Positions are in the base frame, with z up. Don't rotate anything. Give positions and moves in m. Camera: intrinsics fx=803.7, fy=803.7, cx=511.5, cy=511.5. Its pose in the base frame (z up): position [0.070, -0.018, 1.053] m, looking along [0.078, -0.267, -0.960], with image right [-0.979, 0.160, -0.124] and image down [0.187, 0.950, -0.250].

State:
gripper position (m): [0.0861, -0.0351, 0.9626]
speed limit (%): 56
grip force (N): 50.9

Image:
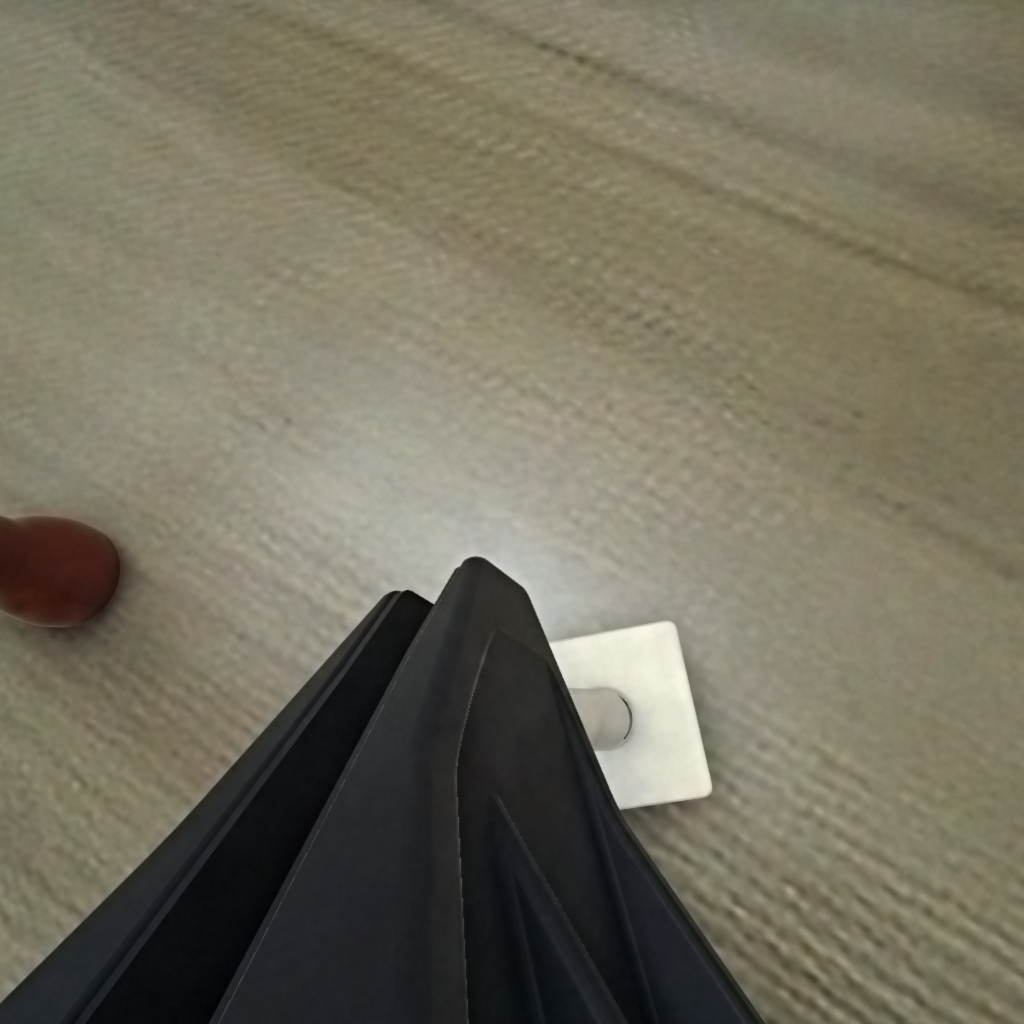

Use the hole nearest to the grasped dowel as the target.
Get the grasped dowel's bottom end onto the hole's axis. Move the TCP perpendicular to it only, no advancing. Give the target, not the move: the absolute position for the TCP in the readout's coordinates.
[0.0858, -0.0351, 0.9626]

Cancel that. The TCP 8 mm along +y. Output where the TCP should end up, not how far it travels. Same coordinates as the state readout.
[0.0861, -0.0271, 0.9626]
